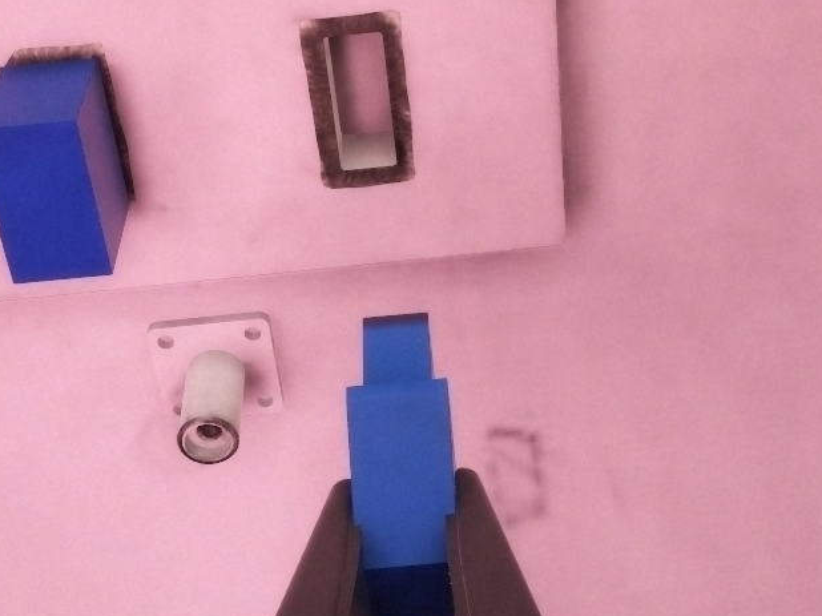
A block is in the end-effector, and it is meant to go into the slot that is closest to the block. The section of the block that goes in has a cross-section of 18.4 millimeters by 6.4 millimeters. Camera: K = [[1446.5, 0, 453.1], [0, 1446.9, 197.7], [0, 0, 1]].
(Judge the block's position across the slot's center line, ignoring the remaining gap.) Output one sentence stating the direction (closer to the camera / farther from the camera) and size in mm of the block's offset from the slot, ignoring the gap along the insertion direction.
The block is 9 mm farther from the camera.
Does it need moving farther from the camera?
No.
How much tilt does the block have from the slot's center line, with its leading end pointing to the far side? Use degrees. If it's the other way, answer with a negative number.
-7
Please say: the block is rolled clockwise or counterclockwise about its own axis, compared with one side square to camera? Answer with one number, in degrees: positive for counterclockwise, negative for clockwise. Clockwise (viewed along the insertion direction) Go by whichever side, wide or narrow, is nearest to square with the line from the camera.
3
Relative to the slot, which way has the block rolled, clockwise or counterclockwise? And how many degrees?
0 deg
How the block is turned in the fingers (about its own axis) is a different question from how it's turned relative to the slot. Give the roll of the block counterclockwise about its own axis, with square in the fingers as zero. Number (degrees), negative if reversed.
-1
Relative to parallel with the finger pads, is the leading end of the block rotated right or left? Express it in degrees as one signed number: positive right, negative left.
0
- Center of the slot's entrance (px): (361, 104)
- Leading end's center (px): (403, 380)
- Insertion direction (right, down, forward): [-0.06, -0.52, 0.85]
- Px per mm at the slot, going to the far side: 7.1
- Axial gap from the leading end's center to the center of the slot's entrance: 44 mm
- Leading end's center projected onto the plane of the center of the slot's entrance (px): (391, 163)
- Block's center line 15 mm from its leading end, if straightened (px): (408, 481)
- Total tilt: 7 deg
